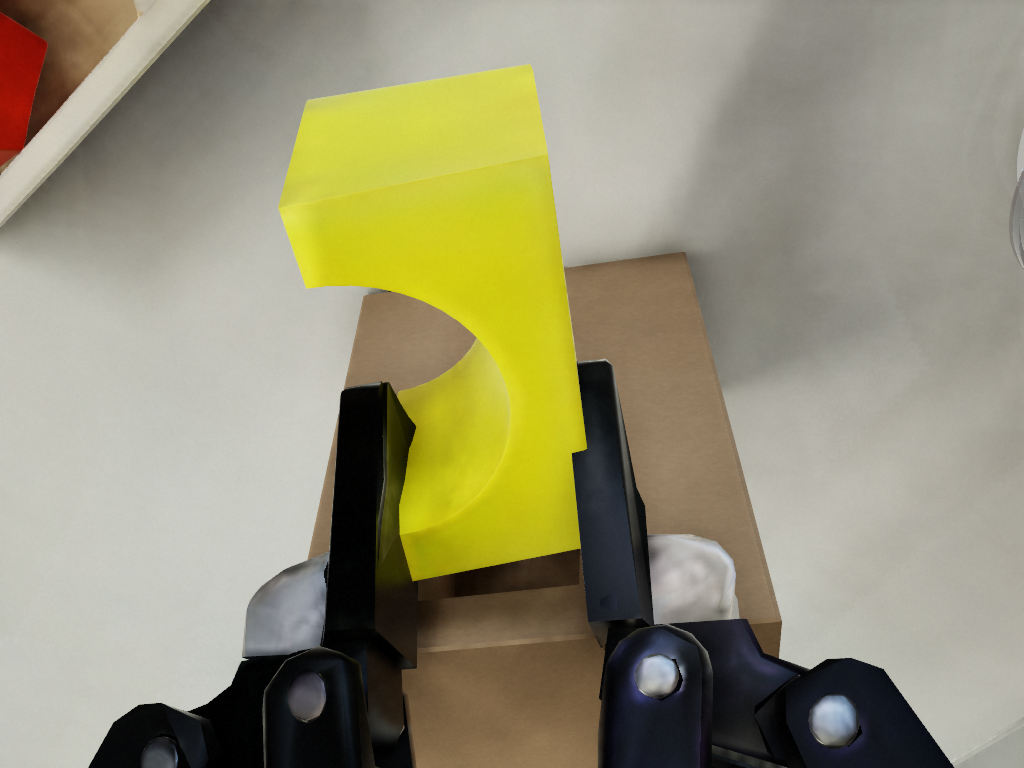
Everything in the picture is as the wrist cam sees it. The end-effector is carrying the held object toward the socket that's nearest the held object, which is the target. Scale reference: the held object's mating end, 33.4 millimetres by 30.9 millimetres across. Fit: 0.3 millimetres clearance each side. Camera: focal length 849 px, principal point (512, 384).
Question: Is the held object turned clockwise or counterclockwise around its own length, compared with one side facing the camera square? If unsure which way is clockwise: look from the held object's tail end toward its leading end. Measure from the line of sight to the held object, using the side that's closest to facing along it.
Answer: clockwise
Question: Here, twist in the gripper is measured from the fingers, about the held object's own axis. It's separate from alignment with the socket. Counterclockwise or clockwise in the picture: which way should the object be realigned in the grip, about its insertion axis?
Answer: clockwise
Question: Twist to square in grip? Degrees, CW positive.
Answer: +6°
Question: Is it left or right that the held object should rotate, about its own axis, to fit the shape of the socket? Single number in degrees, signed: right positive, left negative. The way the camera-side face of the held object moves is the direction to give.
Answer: -6
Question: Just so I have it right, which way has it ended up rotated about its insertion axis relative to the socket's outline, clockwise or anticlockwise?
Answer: Anticlockwise
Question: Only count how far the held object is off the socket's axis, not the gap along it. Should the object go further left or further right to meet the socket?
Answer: left
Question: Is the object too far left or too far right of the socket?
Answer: right
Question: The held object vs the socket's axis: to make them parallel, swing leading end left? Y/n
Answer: no
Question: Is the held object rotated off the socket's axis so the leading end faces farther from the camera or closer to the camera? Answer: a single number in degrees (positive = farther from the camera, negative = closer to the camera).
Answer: -5
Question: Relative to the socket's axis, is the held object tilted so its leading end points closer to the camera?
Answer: yes
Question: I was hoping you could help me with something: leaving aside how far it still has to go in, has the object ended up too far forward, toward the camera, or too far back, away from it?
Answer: forward
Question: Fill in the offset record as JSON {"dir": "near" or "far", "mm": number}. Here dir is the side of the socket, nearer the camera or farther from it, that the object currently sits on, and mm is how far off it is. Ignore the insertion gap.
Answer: {"dir": "near", "mm": 9.1}
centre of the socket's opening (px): (501, 514)
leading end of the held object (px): (504, 485)
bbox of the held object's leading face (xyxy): [411, 407, 598, 581]
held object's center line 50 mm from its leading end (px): (442, 207)
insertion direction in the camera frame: [0.17, 0.72, 0.67]
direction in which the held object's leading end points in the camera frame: [0.15, 0.78, 0.61]
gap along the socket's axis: 17.9 mm
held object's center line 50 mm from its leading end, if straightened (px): (434, 225)
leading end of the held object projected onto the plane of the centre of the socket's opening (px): (521, 550)
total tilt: 5 degrees
